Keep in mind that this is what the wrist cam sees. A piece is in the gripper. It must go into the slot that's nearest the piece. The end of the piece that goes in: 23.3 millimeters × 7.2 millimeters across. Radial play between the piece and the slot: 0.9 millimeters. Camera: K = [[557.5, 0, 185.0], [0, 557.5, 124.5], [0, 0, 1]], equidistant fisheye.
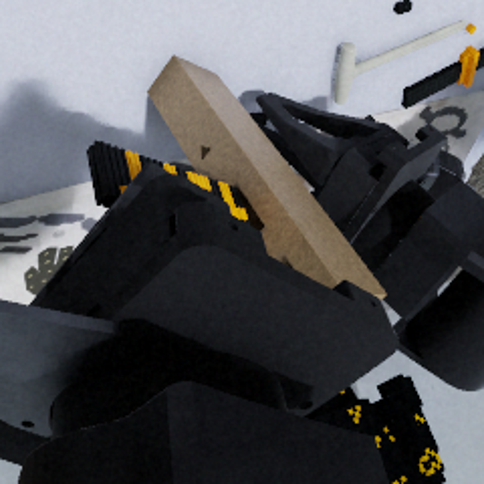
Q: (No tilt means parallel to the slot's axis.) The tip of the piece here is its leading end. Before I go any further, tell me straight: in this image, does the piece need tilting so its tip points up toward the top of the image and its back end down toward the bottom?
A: Yes

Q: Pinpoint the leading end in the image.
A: (240, 213)

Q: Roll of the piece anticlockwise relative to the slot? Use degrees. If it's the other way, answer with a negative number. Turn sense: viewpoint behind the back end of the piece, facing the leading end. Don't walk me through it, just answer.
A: -13

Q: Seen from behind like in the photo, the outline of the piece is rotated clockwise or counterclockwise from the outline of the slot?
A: clockwise

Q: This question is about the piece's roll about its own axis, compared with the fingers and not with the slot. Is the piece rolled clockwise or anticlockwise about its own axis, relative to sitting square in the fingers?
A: clockwise

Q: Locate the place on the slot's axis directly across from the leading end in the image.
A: (240, 211)

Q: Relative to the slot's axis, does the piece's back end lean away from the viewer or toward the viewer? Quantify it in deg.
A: toward, 1°

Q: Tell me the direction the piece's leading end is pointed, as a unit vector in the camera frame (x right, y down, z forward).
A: [0.70, 0.29, 0.65]

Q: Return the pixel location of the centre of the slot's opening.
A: (244, 212)

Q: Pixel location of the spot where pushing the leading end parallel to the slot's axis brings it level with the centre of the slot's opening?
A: (244, 214)
